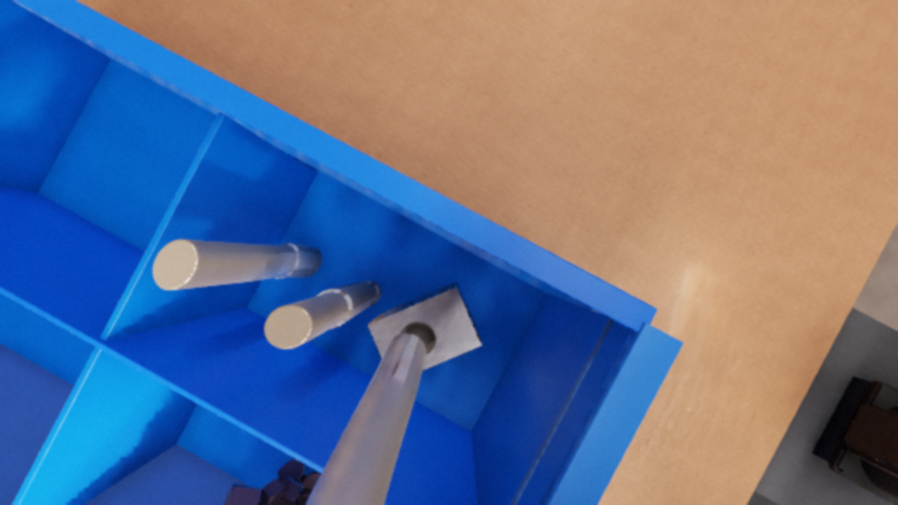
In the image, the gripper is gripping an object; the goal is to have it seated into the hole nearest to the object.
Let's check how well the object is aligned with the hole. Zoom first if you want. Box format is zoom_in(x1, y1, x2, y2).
zoom_in(320, 280, 470, 430)
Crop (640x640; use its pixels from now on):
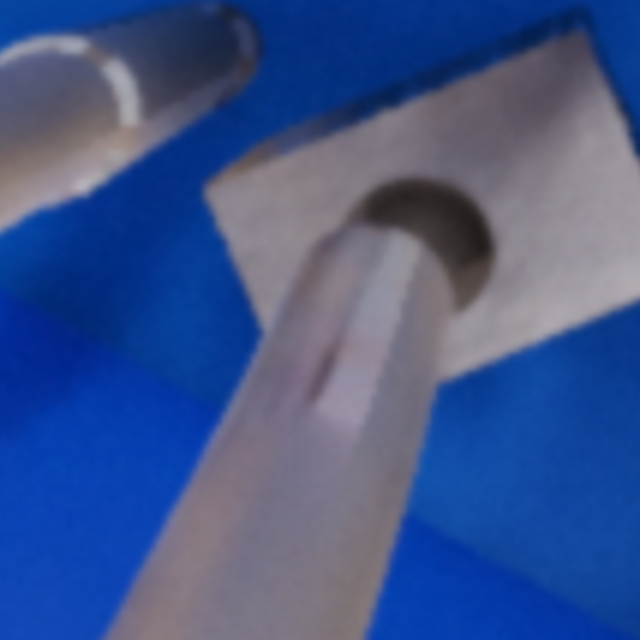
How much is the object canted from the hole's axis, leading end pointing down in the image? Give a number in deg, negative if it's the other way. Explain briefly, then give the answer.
Leading end at (374, 290)
50 mm back along its center line: (279, 530)
If it were straight, that would be at (304, 421)
The difference has a component of 112.5 px down in the image
At about 11.62 px/mm, that's 112.5 / 11.62 = 9.7 mm
Its rear end leans asin(9.7 / 50) = 11° that way, so its leading end points up in the image
Answer: -11
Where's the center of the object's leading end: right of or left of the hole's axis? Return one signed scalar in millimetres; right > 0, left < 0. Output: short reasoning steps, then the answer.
Leading end at (374, 290), hole at (415, 251)
Gap along the axis ≈ 24.0 mm
Pushed straight in, it lands at (397, 248)
Its miss has a component of 18.4 px left
Scale that way ≈ 7.72 px/mm
Offset = 18.4 / 7.72 = 2.4 mm
Answer: -2.4
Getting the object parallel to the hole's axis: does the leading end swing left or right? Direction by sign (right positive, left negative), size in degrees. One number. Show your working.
Leading end at (374, 290)
50 mm back along its center line: (279, 530)
If it were straight, that would be at (304, 421)
The difference has a component of 26.7 px left
At about 11.53 px/mm, that's 26.7 / 11.53 = 2.3 mm
Its rear end leans asin(2.3 / 50) = 3° that way, so its leading end points right
Answer: -3
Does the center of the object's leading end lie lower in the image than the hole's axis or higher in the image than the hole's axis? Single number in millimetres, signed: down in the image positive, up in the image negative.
-0.4
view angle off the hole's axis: 13 degrees
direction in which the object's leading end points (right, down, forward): [0.06, -0.18, 0.98]
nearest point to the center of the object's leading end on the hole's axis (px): (395, 294)
